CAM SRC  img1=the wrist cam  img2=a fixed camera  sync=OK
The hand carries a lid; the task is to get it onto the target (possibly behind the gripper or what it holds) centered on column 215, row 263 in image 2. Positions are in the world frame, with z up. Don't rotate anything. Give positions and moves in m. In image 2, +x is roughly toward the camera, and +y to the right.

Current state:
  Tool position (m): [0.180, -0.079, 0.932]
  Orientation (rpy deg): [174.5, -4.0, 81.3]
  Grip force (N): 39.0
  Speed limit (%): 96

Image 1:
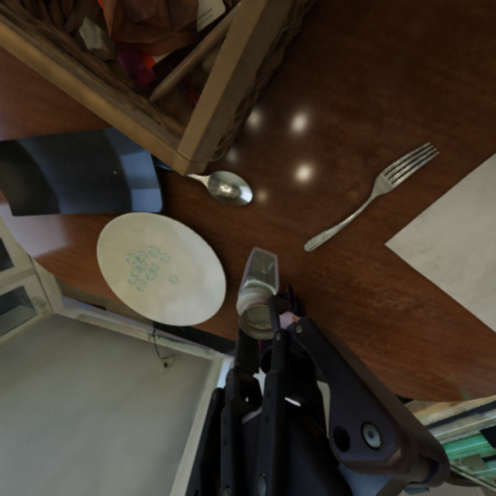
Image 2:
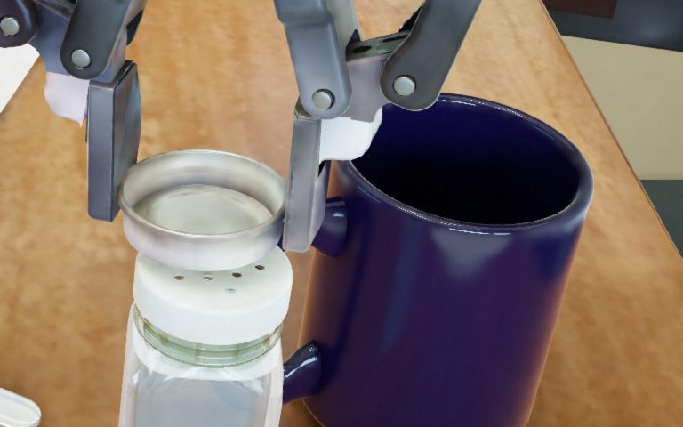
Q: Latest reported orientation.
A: [174.5, -4.0, 81.3]

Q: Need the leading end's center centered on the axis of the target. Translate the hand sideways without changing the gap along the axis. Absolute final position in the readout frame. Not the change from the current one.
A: [0.186, -0.074, 0.932]

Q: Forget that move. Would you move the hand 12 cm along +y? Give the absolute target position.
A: [0.180, 0.041, 0.932]
